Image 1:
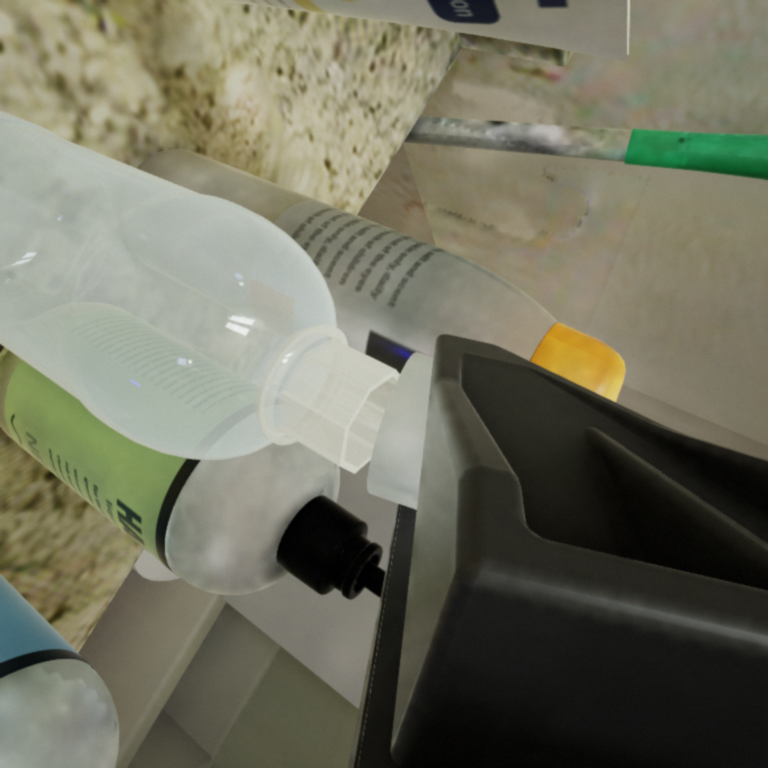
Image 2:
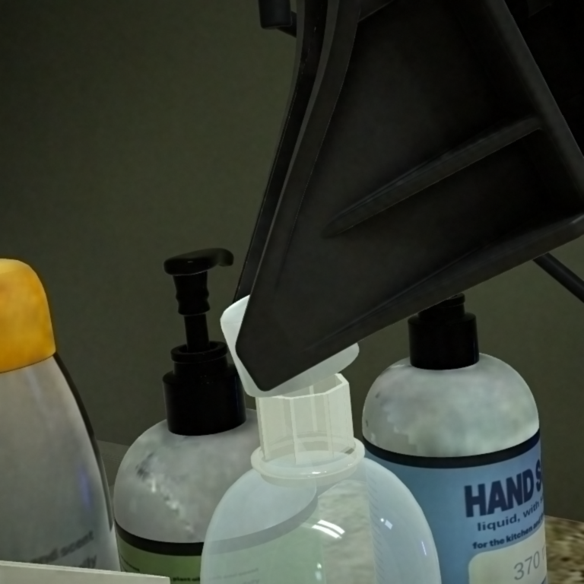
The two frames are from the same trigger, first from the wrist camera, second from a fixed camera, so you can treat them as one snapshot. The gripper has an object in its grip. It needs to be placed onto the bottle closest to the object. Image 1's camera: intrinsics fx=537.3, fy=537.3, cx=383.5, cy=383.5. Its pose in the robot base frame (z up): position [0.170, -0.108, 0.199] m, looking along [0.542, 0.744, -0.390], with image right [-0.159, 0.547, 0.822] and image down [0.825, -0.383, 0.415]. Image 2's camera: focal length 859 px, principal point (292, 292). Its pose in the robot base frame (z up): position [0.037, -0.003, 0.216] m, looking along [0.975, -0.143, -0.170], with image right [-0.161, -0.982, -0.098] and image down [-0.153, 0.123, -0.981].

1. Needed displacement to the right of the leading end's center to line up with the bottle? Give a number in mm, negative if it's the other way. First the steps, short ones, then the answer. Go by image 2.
Leading end at (302, 369), bottle at (300, 384)
Gap along the axis ≈ 4.3 mm
Pushed straight on, it lands at (304, 387)
Its miss has a component of 3.1 px to the right
Scale that way ≈ 4.16 px/mm
Offset = 3.1 / 4.16 = 0.7 mm
Final answer: -0.7
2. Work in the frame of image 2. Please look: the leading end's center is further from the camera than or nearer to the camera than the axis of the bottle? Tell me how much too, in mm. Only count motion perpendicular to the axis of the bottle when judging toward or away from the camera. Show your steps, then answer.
Image 2: leading end at (302, 369), bottle at (300, 384)
Image 1: leading end at (393, 422), bottle at (374, 422)
Let g be the gap along the axis, d the offset away from image 2's camera, and s the offset to the right in image 2
s ≈ 0.7 mm
In image 2 it looks 3.4 mm out along the axis: 0.96 g + 0.27 d = 3.4
In image 1 it looks -1.8 mm across the axis (down is positive): 0.85 d + 0.53 s = -1.8
Solving: g = 4.3 mm, d = -2.6 mm
Final answer: Nearer, 2.6 mm
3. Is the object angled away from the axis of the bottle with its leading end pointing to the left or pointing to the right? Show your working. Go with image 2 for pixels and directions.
Leading end at (302, 369)
10 mm back along its center line: (287, 331)
If it were straight, that would be at (298, 328)
The difference has a component of 10.8 px to the left
At about 4.23 px/mm, that's 10.8 / 4.23 = 2.6 mm
Its back end leans asin(2.6 / 10) = 15° that way, so its leading end points to the right
Final answer: Right
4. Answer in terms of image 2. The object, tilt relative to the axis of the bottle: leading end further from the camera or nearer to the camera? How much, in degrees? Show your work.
If it were straight, the object would be seen about 75° from end-on
It's seen about 73° from end-on
Its back end leans 75 - 73 = 2° nearer to the camera, so its leading end points further from the camera
Final answer: Further, 2°
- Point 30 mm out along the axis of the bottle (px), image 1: (510, 496)
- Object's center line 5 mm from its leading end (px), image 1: (417, 430)
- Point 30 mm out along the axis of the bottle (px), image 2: (288, 262)
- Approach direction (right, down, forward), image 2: [0.10, 0.98, 0.17]
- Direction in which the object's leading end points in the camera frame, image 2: [0.35, 0.92, 0.20]
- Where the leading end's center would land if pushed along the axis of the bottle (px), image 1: (375, 412)
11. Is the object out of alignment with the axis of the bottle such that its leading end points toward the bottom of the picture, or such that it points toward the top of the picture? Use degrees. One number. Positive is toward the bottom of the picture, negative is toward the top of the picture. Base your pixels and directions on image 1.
9
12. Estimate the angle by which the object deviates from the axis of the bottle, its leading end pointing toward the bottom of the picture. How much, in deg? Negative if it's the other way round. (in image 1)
9
